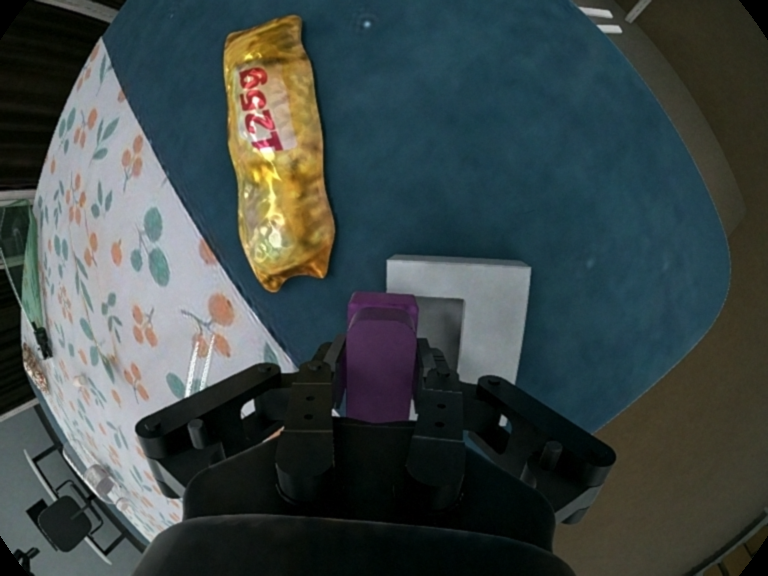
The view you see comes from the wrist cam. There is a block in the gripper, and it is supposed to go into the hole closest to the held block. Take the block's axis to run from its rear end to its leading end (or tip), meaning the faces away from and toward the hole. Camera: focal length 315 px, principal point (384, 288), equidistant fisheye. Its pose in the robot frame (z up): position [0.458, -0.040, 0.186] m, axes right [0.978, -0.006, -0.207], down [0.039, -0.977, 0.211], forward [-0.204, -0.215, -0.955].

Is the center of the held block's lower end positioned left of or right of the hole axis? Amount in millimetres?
26.3 mm left

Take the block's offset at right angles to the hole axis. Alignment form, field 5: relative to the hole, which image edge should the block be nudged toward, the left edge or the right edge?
Right edge

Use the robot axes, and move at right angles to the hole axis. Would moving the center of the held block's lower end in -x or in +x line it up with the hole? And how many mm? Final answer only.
26.1 mm +x

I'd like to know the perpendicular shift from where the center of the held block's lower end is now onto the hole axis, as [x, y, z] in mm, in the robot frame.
[26.1, -4.6, 0.0]

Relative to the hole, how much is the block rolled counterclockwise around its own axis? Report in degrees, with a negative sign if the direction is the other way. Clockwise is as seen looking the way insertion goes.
-2

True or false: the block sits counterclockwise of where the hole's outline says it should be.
False.

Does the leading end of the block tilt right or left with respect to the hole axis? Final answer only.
Left

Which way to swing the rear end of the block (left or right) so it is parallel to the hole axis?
Left

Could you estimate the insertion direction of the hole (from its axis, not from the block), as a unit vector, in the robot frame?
[0.00, 0.00, -1.00]
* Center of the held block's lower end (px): (381, 350)
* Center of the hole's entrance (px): (432, 352)
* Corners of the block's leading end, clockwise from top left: (353, 291), (415, 294), (406, 401), (351, 398)
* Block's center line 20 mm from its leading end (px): (380, 368)
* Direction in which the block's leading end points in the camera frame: [0.02, -0.23, 0.97]
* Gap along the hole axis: 11.8 mm
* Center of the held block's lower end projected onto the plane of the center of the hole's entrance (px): (385, 342)
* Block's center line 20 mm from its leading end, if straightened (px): (372, 367)
